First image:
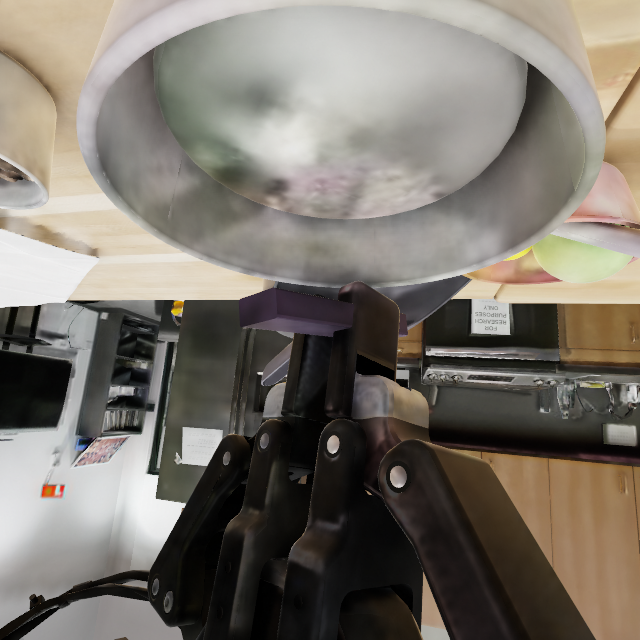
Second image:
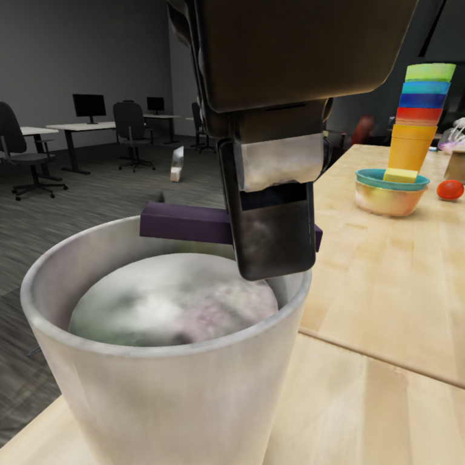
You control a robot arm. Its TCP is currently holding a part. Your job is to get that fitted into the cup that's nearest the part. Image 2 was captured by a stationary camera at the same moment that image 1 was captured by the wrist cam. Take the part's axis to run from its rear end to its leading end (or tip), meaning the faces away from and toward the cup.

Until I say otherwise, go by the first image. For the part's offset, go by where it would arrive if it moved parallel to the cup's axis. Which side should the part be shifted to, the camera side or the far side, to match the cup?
The camera side, 24.8 mm.
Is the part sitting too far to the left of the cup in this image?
No
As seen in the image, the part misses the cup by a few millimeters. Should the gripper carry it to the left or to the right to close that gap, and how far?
To the left, 1.2 mm
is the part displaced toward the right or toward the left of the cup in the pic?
toward the right
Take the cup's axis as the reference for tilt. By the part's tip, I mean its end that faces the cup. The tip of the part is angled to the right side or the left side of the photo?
It is angled to the left side.
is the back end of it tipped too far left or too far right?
right
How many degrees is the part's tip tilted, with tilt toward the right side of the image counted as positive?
-7°
